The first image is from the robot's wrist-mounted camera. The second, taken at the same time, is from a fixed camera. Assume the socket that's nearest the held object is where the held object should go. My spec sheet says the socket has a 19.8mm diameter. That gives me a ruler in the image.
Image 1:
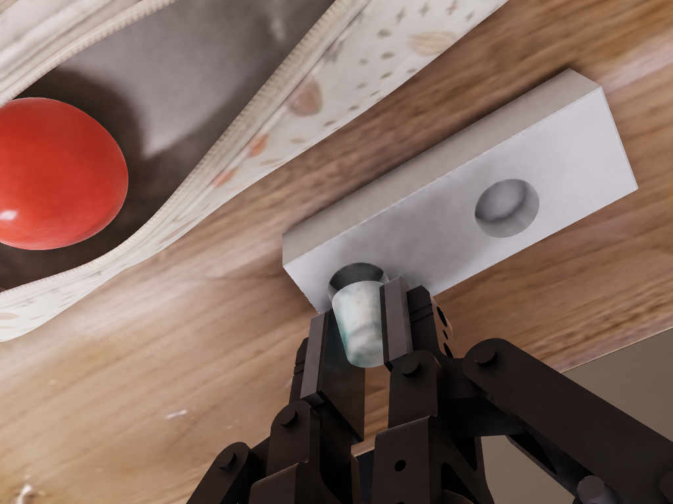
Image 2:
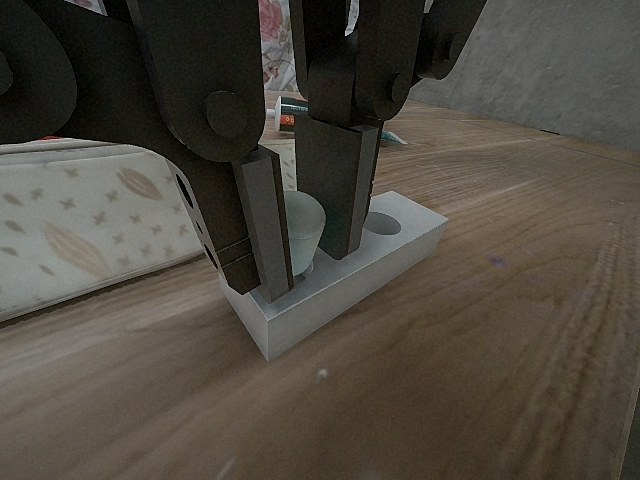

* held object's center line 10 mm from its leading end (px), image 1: x=367, y=325
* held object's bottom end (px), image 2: x=285, y=250
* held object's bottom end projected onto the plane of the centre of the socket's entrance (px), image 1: x=359, y=289
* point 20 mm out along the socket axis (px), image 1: x=366, y=326
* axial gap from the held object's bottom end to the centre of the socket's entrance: 5.5 mm
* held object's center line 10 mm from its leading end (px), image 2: x=290, y=233
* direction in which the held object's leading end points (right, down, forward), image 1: [-0.17, -0.76, 0.62]
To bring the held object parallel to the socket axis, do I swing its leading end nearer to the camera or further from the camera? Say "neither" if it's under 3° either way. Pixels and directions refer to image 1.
further
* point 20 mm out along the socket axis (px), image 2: x=286, y=211
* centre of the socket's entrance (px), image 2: x=284, y=263
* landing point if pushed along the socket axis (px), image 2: x=284, y=263
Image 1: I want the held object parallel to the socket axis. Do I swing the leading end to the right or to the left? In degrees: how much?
2° right
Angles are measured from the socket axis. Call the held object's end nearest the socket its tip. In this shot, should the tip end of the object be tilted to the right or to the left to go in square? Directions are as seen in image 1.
It should be tilted to the right.
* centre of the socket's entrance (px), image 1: x=358, y=289
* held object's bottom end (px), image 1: x=361, y=298
